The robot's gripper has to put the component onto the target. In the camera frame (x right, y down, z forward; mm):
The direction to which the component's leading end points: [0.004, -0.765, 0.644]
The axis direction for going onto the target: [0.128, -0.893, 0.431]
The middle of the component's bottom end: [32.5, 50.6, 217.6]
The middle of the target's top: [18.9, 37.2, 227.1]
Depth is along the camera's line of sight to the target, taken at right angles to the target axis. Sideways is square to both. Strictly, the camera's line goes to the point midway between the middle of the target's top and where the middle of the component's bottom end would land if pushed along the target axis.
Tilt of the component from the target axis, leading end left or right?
Left
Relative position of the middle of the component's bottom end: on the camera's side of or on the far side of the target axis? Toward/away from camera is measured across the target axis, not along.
Camera's side
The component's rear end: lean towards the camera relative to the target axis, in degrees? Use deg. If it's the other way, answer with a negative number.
14
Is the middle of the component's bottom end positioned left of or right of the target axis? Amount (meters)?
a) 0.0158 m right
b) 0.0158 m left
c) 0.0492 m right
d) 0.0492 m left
a
